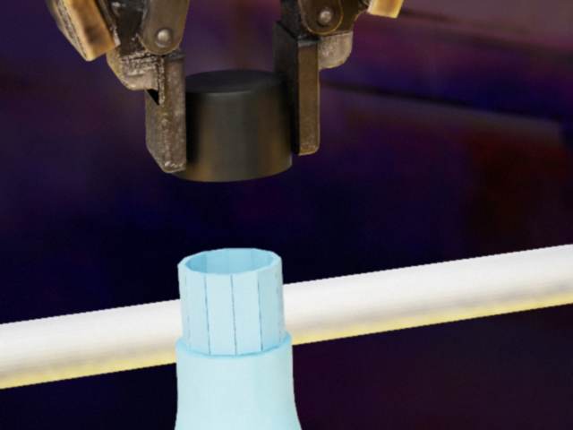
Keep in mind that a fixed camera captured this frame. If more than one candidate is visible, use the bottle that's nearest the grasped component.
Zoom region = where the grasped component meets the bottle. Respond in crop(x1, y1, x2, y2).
crop(40, 80, 380, 420)
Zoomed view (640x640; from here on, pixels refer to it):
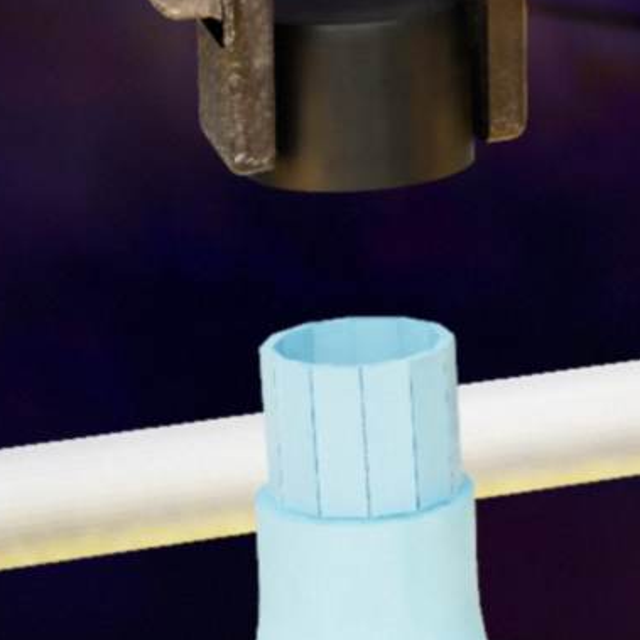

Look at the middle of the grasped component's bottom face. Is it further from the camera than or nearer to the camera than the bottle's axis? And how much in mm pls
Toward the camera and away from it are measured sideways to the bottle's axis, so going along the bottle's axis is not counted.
3.8 mm further

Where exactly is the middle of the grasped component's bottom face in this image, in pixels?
(360, 165)

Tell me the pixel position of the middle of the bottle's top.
(356, 341)

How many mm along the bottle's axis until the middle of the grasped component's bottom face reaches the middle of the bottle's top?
28.8 mm

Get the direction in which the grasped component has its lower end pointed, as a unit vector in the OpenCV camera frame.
[0.06, 0.97, 0.25]

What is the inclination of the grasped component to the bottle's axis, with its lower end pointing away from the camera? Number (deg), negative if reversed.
0

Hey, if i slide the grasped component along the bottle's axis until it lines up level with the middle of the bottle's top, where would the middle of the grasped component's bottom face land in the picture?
(370, 334)

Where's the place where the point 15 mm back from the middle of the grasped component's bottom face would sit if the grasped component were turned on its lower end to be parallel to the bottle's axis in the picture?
(354, 75)

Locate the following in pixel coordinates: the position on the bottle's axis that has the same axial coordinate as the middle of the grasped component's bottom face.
(346, 171)
